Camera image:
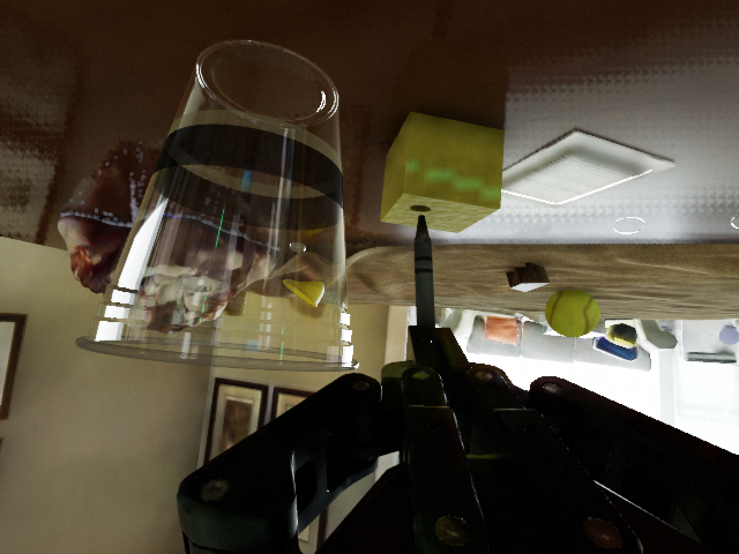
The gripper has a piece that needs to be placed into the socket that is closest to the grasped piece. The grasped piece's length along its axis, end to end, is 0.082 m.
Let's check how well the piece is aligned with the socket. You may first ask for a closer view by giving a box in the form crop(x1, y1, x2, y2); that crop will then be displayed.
crop(370, 180, 490, 300)
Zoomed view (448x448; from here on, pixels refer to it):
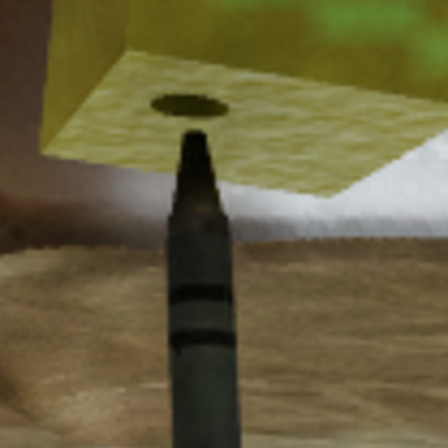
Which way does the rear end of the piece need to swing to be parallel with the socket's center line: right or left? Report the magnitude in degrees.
left, 6 degrees
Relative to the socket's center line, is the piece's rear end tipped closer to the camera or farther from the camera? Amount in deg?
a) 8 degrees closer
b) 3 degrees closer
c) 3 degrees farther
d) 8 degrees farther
a
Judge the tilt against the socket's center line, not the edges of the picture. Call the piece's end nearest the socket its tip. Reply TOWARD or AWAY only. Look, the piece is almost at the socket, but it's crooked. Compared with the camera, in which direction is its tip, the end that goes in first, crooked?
AWAY
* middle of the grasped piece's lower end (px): (194, 129)
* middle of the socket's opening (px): (189, 107)
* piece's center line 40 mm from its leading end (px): (206, 440)
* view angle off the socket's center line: 71 degrees
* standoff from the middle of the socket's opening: 2 mm
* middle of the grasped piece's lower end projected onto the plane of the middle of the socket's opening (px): (195, 111)
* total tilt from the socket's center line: 10 degrees
